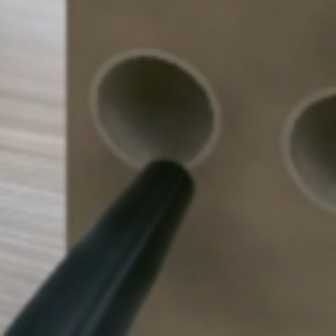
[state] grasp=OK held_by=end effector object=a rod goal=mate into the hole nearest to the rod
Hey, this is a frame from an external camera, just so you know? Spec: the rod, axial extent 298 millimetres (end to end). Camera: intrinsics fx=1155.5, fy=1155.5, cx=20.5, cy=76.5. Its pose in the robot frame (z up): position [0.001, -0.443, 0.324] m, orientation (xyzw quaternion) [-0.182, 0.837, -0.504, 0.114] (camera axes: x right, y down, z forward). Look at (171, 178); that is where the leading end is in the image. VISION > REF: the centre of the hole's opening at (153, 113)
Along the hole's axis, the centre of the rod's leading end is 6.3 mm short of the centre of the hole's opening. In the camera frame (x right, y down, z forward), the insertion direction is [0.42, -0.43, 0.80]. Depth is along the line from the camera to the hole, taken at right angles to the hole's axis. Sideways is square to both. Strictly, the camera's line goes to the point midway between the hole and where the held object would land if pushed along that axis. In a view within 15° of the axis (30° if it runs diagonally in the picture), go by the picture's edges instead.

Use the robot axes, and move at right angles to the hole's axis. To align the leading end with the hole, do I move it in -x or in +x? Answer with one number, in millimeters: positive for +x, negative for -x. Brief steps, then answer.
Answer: Move right ≈ -6.4 mm, along [-0.90, 0.00, -0.43]
Move away from the camera ≈ -2.3 mm, along [0.43, 0.00, -0.90]
x: -6.4 × -0.9 + -2.3 × 0.43 = 4.8 mm
Answer: 4.8
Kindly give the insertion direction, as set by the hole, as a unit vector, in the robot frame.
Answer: [0.00, -1.00, 0.00]
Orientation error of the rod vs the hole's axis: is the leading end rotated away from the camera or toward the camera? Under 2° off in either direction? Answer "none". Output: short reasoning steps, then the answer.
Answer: If it were straight, the rod would be seen about 36° from end-on
It's seen about 36° from end-on
Its back end leans 36 - 36 = 0°
Answer: none
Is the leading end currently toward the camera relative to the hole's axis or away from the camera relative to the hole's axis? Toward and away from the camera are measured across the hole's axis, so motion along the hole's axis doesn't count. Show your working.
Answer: Leading end at (171, 178), hole at (153, 113)
Gap along the axis ≈ 6.3 mm
Pushed straight in, it lands at (187, 154)
Its miss has a component of 15.0 px away from the camera
Scale that way ≈ 6.49 px/mm
Offset = 15.0 / 6.49 = 2.3 mm
Answer: away
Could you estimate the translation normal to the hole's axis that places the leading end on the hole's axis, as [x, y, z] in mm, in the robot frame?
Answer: [4.7, 0.0, 4.9]
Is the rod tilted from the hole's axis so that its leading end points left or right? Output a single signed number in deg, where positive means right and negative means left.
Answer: 0
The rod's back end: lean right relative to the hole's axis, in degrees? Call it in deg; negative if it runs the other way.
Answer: 0
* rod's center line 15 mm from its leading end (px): (129, 244)
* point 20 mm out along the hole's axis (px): (96, 193)
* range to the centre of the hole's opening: 14.8 cm
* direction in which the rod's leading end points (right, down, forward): [0.42, -0.42, 0.80]
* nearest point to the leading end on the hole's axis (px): (136, 136)
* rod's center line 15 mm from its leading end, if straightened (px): (129, 244)
